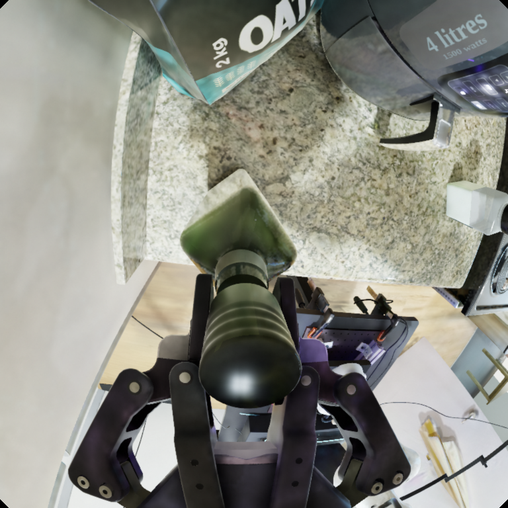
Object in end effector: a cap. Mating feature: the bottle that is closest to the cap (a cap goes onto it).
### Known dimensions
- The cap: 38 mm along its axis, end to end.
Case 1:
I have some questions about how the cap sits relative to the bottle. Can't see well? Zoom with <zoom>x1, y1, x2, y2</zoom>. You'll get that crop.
<zoom>90, 220, 360, 490</zoom>
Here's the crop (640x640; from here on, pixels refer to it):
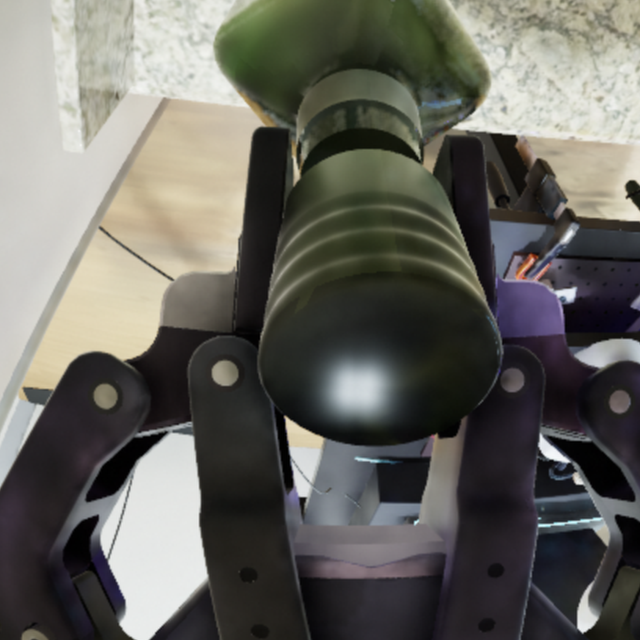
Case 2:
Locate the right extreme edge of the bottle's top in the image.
[424, 177]
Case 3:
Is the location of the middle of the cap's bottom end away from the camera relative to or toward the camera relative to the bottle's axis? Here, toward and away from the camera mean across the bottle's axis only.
Toward
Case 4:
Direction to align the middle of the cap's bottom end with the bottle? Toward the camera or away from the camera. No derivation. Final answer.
Away
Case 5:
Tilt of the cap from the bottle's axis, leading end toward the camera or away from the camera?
Away
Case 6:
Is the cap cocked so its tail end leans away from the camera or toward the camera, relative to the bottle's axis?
Toward
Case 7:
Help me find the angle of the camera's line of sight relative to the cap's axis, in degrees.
30
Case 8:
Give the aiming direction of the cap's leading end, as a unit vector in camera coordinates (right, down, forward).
[-0.08, -0.26, 0.96]
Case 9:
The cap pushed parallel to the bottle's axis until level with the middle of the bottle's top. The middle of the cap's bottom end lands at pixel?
[362, 159]
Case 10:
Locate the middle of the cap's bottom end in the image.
[367, 227]
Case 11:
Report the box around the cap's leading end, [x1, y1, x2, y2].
[282, 148, 451, 296]
